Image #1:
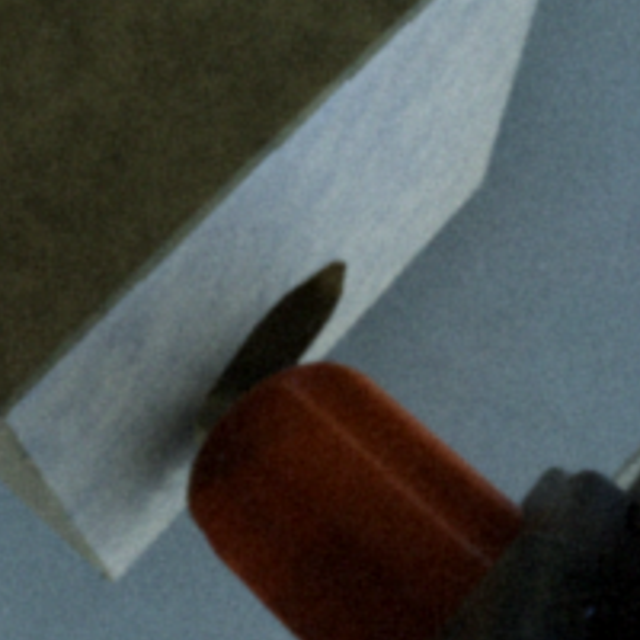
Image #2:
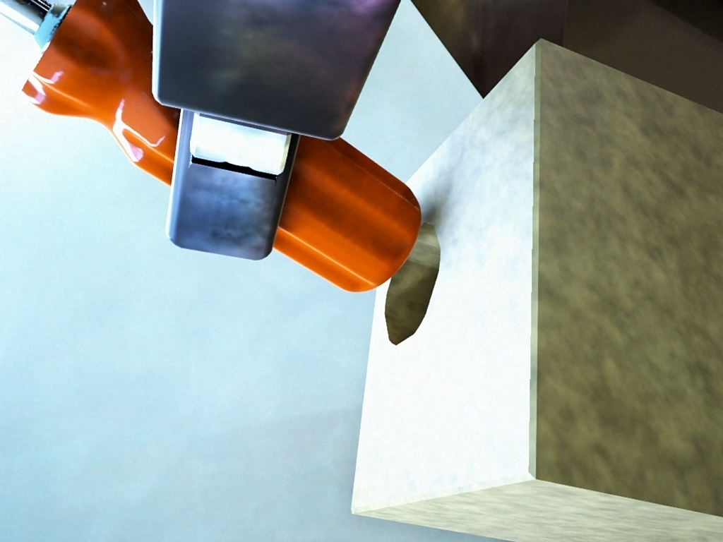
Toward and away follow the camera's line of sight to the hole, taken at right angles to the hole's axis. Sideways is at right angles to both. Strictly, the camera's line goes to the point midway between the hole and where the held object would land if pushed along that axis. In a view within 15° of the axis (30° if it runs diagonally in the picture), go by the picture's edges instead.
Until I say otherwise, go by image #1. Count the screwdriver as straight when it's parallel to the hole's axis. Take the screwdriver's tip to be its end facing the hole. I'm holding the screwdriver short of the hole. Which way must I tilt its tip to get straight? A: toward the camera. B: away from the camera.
A
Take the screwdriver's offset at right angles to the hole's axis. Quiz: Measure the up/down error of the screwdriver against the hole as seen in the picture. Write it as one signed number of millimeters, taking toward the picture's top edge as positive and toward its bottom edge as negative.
-9.0 mm
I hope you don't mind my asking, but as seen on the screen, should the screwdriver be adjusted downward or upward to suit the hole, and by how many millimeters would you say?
Upward, 9.0 mm
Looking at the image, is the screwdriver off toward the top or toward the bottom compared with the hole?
It's off toward the bottom of the image.
